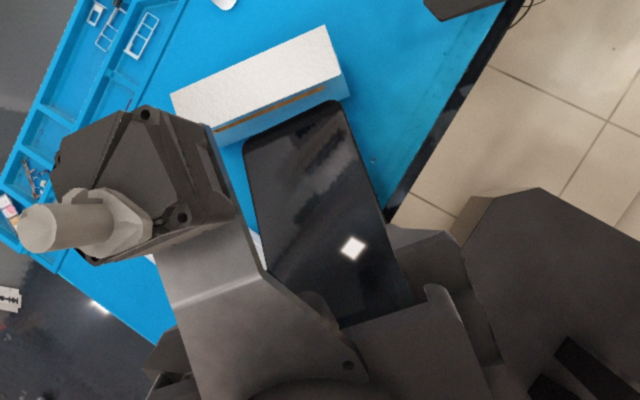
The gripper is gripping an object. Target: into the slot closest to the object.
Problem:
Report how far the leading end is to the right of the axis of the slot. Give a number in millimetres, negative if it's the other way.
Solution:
12.6
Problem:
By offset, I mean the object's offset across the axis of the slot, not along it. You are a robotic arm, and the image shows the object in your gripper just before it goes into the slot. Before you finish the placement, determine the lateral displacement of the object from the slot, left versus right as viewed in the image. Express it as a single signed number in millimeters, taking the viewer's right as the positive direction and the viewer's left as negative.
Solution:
+12.6 mm
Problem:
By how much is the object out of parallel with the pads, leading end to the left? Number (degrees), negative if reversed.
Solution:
-1
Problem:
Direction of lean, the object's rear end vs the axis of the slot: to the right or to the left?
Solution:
Left
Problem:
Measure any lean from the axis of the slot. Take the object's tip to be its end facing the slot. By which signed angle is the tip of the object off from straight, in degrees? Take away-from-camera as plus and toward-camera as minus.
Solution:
+21°
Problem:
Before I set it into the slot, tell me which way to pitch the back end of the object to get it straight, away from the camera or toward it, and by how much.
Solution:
Away from the camera by 21°
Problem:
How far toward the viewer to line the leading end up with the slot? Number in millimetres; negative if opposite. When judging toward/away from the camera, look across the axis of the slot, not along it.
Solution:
6.7
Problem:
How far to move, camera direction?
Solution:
6.7 mm toward the camera.
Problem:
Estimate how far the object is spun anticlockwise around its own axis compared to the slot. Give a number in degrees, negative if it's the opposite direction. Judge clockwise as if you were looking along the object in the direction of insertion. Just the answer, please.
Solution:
2
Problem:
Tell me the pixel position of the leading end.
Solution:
x=288, y=120
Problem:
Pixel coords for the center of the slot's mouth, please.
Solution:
x=265, y=111
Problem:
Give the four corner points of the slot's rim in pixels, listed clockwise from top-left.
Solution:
x=213, y=130, x=318, y=87, x=320, y=90, x=218, y=132
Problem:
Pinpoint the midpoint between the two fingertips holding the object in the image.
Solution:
x=330, y=256
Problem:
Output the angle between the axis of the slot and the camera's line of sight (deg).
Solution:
72 degrees
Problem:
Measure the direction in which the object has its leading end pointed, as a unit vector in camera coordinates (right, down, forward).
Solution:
[-0.26, -0.88, 0.39]
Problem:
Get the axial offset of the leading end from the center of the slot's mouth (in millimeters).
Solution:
8.7 mm
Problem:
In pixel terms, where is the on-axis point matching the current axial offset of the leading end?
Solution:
x=269, y=123
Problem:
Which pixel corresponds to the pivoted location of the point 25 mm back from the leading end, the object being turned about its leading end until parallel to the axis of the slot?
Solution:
x=300, y=155
